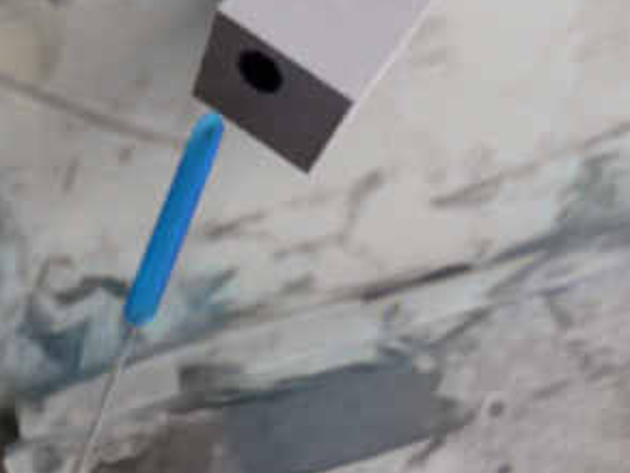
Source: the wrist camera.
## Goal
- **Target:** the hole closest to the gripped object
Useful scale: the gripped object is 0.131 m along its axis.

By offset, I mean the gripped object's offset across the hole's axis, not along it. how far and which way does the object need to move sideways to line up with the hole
1.5 mm right

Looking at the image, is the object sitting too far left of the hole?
Yes

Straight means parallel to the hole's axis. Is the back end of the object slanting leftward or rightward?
It slants rightward.

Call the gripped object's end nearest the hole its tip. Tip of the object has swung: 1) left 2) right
1

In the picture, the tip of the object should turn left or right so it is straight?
right

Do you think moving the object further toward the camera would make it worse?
No

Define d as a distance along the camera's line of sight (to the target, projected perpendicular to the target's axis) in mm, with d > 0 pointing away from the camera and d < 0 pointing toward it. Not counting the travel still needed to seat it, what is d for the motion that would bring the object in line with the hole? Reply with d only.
-2.3

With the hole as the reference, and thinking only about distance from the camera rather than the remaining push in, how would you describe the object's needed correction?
Closer to the camera
